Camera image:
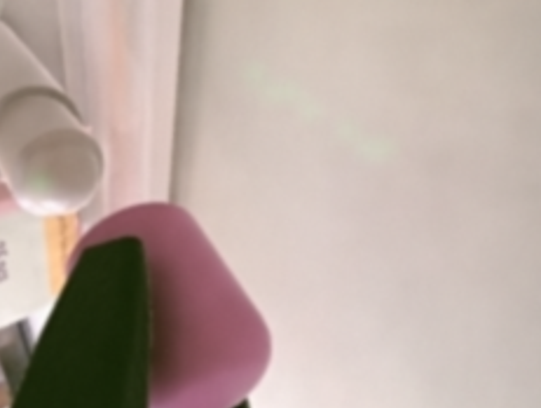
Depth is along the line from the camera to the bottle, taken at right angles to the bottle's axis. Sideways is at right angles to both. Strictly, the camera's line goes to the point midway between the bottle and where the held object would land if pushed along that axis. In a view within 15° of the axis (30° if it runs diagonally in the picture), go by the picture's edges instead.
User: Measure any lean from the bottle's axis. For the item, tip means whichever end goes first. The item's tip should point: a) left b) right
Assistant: a
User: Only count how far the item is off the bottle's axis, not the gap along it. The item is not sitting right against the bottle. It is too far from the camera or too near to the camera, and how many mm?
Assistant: Too far from the camera, by 2.2 mm.
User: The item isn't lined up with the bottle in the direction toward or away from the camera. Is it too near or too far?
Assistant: Too far
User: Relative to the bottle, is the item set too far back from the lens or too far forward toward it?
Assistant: Too far back from the lens, 2.2 mm.
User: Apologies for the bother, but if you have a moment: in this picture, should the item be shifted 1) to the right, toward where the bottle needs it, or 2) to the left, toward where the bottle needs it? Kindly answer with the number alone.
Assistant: 2
